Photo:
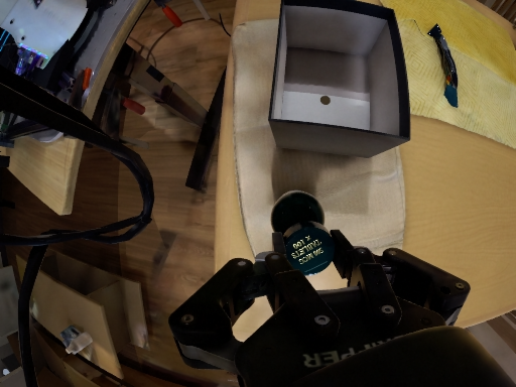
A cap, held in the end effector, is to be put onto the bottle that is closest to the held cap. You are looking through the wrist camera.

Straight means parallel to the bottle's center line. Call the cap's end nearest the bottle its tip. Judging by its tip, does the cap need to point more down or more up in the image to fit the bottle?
down

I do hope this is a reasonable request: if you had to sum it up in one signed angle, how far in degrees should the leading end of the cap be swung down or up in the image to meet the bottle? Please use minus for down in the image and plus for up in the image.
-11.9°

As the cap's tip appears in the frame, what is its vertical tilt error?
Tip tilted up

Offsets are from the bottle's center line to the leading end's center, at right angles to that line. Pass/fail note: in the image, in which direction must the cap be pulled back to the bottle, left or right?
Left

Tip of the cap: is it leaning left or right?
Left.

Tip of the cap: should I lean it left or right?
Right.

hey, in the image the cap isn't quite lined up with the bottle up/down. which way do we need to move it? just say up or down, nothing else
up

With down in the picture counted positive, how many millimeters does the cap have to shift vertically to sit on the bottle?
-15 mm
